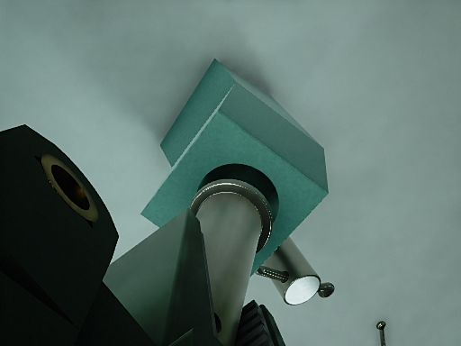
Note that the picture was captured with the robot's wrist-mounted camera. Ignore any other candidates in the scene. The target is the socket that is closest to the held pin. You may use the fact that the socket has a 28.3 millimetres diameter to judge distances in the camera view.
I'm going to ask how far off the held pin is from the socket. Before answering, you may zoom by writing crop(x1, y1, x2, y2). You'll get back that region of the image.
crop(110, 80, 350, 320)
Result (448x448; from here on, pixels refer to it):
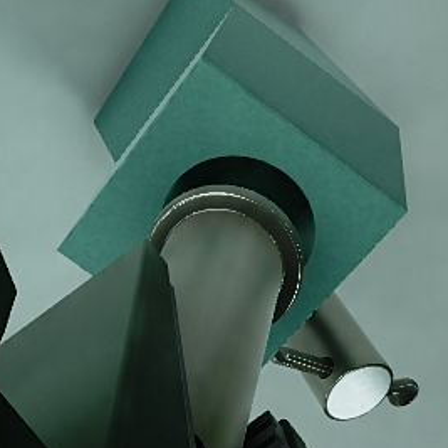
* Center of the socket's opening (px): [237, 228]
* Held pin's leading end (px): [225, 257]
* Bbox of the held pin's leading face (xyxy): [148, 183, 304, 327]
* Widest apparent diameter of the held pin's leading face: 158 px
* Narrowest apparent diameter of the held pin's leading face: 141 px
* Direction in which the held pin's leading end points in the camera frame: [0.16, -0.35, 0.92]
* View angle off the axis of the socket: 26°
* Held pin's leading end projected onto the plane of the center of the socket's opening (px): [238, 215]

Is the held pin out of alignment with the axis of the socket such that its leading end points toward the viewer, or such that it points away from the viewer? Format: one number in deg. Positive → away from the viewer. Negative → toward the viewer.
1

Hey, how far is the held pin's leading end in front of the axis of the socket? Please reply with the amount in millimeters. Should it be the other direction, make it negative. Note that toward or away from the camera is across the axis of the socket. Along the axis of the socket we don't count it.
2.6

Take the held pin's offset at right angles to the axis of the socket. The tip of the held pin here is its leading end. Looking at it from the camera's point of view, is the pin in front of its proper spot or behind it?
front

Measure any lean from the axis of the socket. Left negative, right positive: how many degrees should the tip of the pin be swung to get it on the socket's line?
-2°
